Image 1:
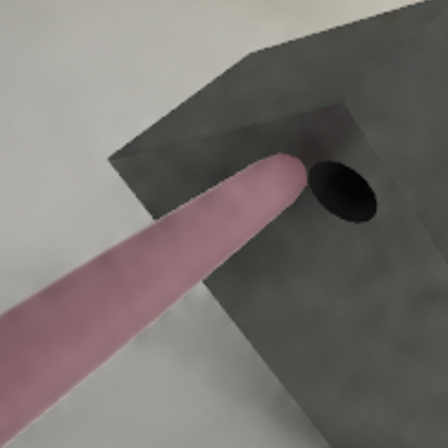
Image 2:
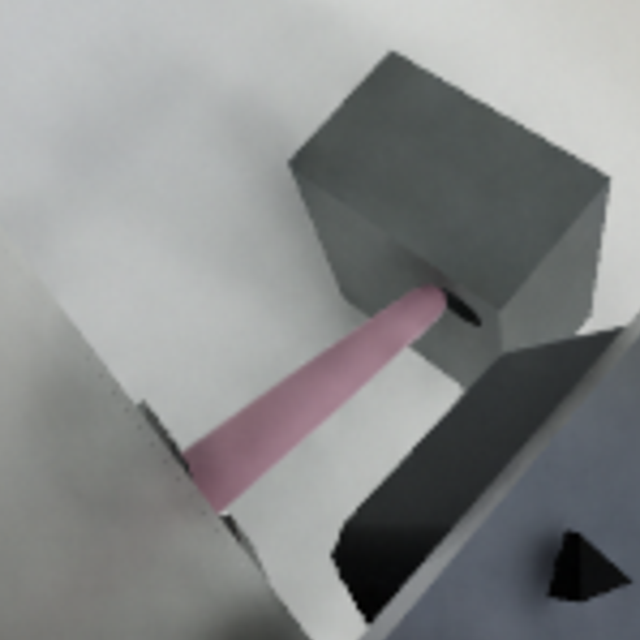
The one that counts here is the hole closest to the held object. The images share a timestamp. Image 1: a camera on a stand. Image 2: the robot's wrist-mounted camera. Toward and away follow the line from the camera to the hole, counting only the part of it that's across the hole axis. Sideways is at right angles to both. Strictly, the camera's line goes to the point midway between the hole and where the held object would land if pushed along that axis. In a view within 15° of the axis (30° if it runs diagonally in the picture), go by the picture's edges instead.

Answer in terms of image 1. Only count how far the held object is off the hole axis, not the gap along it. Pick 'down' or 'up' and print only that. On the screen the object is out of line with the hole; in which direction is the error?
up

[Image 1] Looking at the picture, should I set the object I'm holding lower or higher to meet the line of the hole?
lower

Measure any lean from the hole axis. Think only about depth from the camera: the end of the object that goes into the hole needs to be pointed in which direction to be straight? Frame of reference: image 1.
Away from the camera

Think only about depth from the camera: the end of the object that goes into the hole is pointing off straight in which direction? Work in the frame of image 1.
Toward the camera

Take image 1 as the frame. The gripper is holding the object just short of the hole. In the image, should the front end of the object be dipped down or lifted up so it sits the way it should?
up
